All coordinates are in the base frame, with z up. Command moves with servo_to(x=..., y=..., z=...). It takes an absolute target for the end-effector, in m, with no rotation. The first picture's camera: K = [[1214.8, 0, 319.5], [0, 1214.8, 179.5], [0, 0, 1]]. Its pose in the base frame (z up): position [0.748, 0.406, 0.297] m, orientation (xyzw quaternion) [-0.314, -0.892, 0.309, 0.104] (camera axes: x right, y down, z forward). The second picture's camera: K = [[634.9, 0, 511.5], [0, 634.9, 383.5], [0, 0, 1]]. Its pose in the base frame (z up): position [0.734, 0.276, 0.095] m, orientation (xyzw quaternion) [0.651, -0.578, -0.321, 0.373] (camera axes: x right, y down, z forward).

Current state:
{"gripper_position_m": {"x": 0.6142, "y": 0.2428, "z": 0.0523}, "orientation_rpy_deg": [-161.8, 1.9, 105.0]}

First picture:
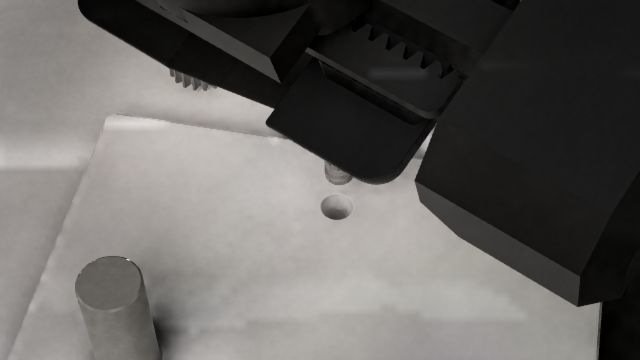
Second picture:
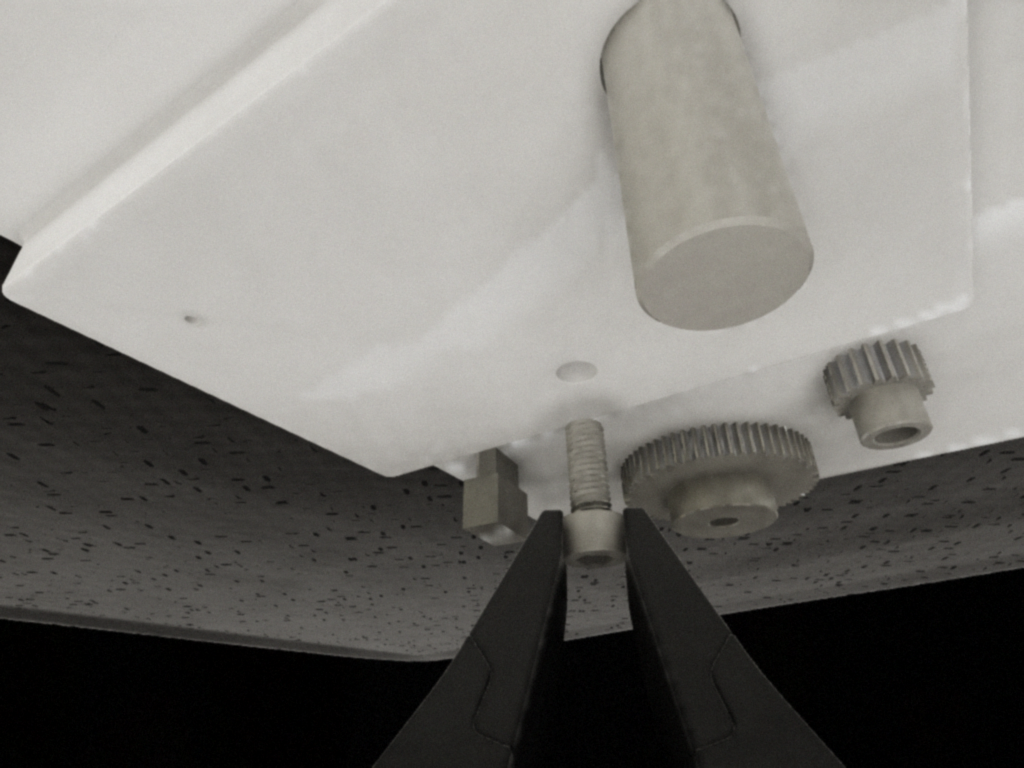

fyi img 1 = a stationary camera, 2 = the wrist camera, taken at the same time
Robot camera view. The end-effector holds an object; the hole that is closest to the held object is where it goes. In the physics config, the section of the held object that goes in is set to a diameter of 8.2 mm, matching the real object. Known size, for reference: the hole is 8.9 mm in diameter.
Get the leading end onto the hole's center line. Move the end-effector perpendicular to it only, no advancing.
servo_to(x=0.6159, y=0.2439, z=0.0523)
